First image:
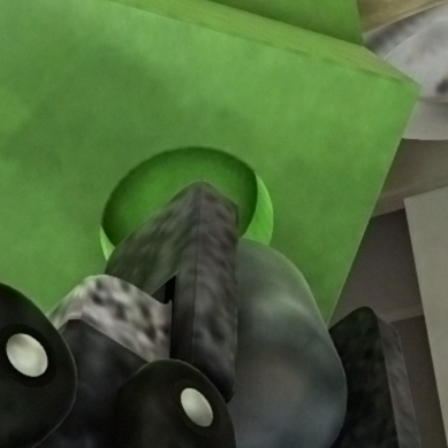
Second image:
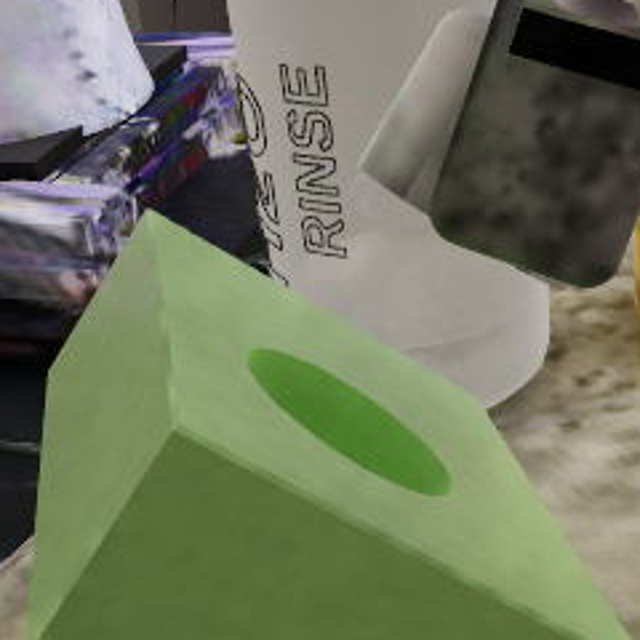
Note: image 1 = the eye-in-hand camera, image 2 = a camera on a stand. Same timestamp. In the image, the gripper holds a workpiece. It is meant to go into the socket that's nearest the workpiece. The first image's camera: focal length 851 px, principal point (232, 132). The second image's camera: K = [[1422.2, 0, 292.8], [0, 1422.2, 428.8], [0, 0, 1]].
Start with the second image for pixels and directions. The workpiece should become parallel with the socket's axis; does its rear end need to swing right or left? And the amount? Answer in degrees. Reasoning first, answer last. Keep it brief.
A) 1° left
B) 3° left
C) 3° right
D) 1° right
Leading end at (462, 227)
10 mm back along its center line: (505, 157)
If it were straight, that would be at (508, 159)
The difference has a component of 4.0 px left
At about 8.09 px/mm, that's 4.0 / 8.09 = 0.5 mm
Its rear end leans asin(0.5 / 10) = 3° that way, so its leading end points right
Answer: C

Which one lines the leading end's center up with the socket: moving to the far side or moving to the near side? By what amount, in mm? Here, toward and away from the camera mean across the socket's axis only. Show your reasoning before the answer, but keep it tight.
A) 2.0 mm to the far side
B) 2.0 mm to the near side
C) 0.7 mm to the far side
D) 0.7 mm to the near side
The second image: leading end at (462, 227), socket at (350, 419)
The first image: leading end at (217, 324), socket at (188, 227)
Let g be the gap along the axis, d the offset away from the second image's camera, and s the offset to the right in the second image
s ≈ -2.1 mm
In the second image it looks 27.9 mm out along the axis: 0.97 g + 0.25 d = 27.9
In the first image it looks 15.7 mm out along the axis: 0.45 g - 0.73 d - 0.51 s = 15.7
Solving: g = 29.3 mm, d = -2.0 mm
Answer: A
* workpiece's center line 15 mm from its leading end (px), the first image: (230, 383)
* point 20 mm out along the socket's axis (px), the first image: (206, 279)
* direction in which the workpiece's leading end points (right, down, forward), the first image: [-0.13, -0.34, 0.93]
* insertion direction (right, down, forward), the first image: [-0.19, -0.32, 0.93]
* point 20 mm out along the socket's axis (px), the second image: (435, 295)
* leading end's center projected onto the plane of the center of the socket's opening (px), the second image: (335, 414)
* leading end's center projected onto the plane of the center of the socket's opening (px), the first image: (190, 241)
